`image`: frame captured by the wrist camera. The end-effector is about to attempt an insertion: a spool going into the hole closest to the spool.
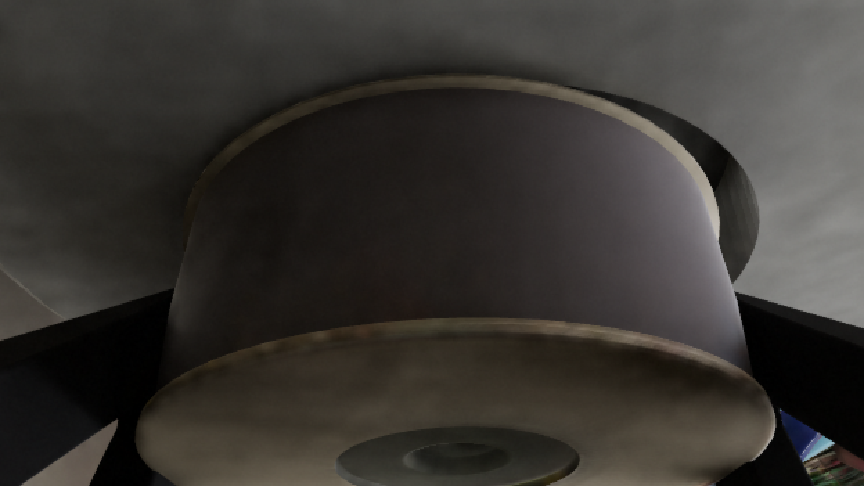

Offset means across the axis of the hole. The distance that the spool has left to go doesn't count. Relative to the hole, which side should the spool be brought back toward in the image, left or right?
Right
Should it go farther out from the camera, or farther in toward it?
Farther out from the camera, 3.8 mm.
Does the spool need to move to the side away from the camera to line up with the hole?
Yes
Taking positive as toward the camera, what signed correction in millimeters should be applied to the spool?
-3.8 mm
